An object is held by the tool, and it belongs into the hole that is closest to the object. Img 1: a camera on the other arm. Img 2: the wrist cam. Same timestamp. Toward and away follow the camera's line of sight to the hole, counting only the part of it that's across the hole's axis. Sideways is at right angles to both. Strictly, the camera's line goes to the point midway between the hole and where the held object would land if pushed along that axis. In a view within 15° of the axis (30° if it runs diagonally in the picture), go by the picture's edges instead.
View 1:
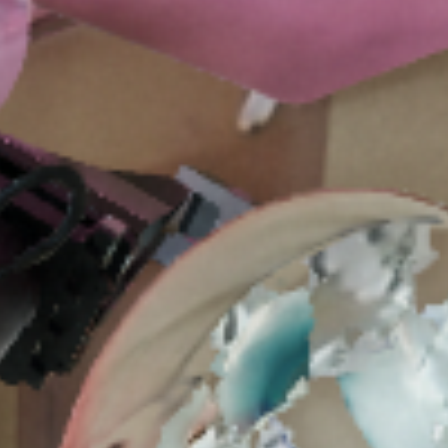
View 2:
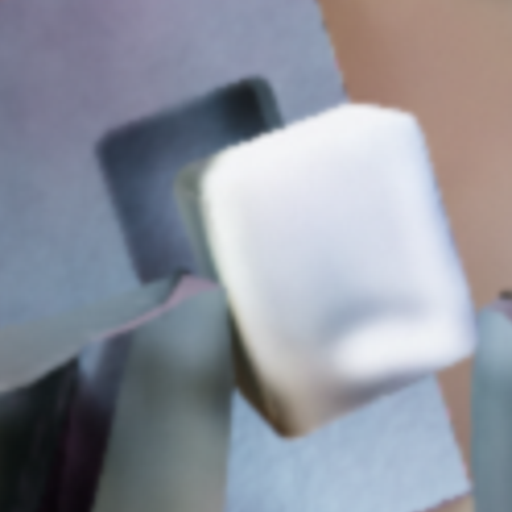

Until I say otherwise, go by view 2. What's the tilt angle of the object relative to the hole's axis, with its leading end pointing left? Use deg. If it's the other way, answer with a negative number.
0
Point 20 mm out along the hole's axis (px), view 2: (255, 227)

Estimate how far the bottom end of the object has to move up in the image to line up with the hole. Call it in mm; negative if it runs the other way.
1.7
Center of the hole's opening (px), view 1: (198, 219)
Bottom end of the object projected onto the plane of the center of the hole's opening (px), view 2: (244, 221)
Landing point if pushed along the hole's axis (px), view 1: (204, 216)
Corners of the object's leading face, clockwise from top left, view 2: (163, 167), (365, 98), (435, 329), (241, 404)
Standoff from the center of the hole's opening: 24.7 mm
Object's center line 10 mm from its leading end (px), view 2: (332, 266)
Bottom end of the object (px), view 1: (169, 207)
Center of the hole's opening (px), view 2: (213, 206)
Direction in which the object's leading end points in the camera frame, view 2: [-0.25, -0.08, 0.97]
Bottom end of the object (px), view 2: (303, 251)
